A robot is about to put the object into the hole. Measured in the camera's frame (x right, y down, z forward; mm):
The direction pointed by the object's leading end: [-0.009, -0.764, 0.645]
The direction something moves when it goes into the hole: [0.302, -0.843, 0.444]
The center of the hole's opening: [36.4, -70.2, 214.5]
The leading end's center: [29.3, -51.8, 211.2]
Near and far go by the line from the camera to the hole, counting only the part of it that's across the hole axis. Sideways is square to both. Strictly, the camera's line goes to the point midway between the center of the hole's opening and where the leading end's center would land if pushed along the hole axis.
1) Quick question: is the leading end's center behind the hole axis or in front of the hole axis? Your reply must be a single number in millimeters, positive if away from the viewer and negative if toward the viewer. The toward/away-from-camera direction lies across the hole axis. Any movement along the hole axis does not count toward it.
+6

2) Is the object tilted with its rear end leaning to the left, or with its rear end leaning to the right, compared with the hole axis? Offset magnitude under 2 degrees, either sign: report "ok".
right

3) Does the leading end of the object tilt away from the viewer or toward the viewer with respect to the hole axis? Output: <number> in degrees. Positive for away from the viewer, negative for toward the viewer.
+15

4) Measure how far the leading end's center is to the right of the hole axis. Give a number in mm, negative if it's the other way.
-1
